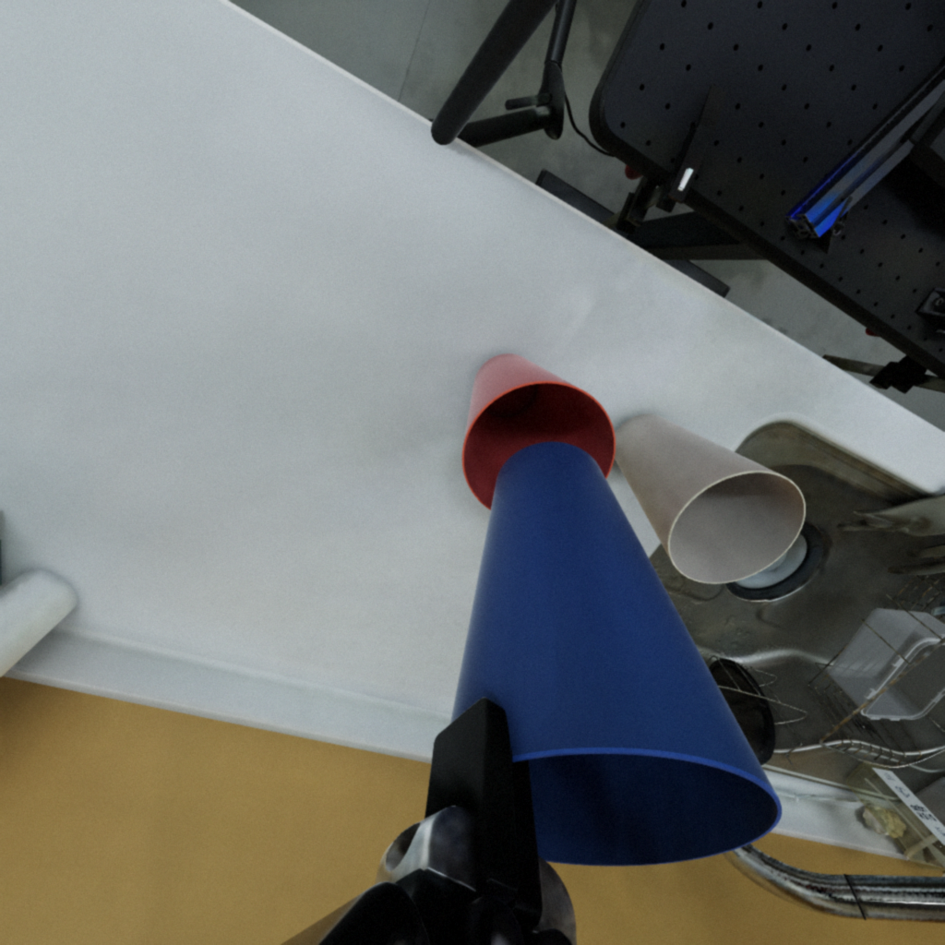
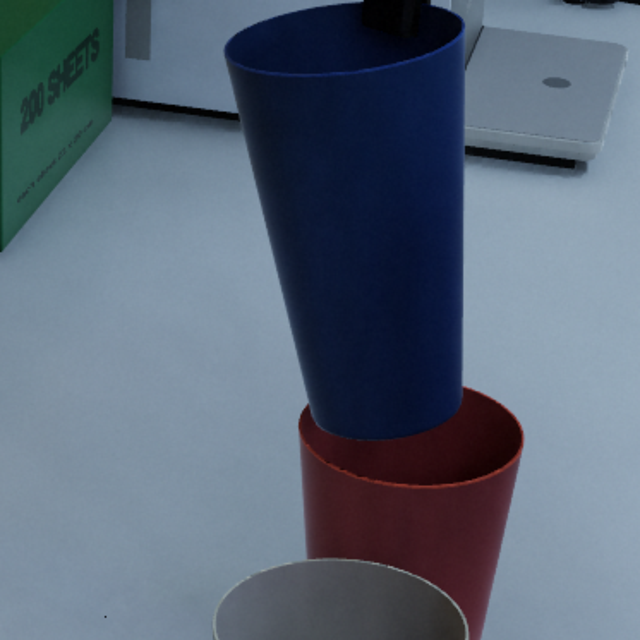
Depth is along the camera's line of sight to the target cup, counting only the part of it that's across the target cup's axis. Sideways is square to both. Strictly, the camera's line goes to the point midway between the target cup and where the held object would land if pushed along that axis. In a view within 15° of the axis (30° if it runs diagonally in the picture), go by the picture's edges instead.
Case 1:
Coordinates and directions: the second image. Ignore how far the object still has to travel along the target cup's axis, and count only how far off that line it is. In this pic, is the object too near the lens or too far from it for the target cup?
Too near
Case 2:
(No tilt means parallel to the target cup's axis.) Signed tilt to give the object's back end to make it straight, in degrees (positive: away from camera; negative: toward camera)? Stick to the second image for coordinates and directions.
-4°
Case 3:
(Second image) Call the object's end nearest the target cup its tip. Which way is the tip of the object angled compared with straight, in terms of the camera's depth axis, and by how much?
Toward the camera, 4°
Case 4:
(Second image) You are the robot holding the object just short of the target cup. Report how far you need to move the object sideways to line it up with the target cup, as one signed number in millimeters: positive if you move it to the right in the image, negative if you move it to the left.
+10.2 mm
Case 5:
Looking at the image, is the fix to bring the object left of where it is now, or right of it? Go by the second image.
The fix is to bring it right.
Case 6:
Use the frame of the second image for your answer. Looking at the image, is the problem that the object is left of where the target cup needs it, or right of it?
It's left of it.
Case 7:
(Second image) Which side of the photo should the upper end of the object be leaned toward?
The right.
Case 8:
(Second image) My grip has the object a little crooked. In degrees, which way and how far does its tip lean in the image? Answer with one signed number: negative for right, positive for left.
-10°
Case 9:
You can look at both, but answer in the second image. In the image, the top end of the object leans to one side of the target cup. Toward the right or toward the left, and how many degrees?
Toward the left, 10°
